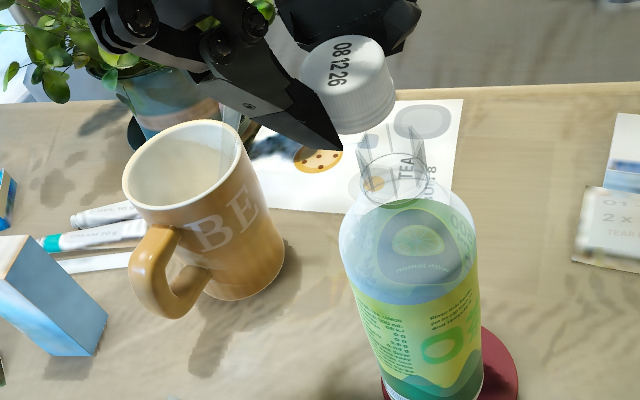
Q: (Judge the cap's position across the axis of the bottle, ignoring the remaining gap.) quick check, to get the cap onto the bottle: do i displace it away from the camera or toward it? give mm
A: toward the camera, 6.9 mm

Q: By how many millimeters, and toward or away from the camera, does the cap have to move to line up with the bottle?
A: 6.9 mm toward the camera.

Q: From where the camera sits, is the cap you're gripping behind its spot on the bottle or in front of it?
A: Behind

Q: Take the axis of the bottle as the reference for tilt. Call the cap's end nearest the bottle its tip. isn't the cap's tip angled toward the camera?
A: no

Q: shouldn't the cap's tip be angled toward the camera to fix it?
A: yes

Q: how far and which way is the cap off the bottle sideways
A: 9.5 mm left

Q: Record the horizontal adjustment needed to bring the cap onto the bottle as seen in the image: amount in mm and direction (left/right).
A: 9.5 mm right

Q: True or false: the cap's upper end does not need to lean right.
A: false

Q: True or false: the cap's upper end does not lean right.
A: true

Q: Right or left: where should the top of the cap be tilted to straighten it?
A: right
